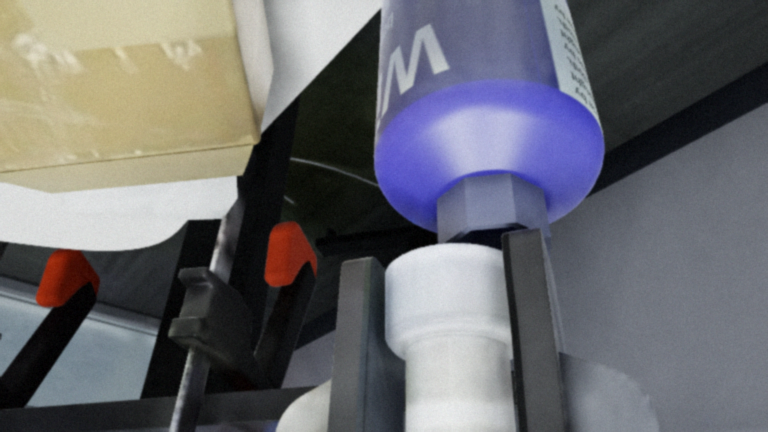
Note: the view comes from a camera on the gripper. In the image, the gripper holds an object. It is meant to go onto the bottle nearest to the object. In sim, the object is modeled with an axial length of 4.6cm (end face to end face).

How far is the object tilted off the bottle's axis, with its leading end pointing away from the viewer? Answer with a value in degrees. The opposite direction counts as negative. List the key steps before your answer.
If it were straight, the object would be seen about 61° from end-on
It's seen about 63° from end-on
Its back end leans 63 - 61 = 2° away from the viewer, so its leading end points toward the viewer
Final answer: -2
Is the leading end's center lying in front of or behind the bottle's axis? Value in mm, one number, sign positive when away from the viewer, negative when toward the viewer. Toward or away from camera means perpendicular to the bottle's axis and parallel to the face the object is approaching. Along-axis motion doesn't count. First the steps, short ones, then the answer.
Leading end at (453, 276), bottle at (494, 254)
Gap along the axis ≈ 2.3 mm
Pushed straight on, it lands at (453, 267)
Its miss has a component of 10.4 px away from the viewer
Scale that way ≈ 2.43 px/mm
Offset = 10.4 / 2.43 = 4.3 mm
Final answer: 4.3
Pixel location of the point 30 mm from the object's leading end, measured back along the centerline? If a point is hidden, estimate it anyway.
(460, 426)
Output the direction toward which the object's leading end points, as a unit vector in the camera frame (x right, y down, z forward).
[0.03, -0.84, 0.54]
